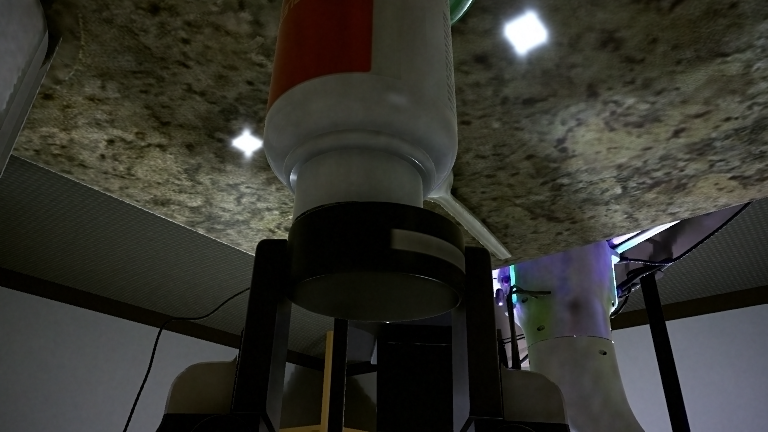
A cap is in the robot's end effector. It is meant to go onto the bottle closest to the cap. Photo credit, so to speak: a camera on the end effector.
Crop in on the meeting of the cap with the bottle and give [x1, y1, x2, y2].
[220, 40, 570, 390]
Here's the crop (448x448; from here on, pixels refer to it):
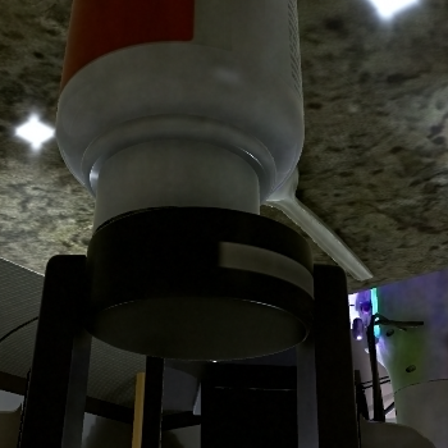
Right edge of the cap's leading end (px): (310, 259)
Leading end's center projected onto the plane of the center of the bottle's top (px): (200, 238)
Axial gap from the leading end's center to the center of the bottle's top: 3.5 mm
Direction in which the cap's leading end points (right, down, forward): [0.02, -0.90, 0.43]
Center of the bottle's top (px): (176, 249)
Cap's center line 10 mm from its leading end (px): (198, 308)
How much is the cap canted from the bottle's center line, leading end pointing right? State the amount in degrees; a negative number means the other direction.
0
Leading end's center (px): (200, 255)
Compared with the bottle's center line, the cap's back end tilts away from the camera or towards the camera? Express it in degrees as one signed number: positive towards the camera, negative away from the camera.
-3
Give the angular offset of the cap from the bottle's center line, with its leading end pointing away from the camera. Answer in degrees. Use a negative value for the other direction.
-3
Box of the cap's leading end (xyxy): [87, 204, 312, 293]
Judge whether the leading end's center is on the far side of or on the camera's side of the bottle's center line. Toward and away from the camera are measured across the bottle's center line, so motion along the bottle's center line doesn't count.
Camera's side
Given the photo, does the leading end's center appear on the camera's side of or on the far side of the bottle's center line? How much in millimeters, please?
4.7 mm to the camera's side
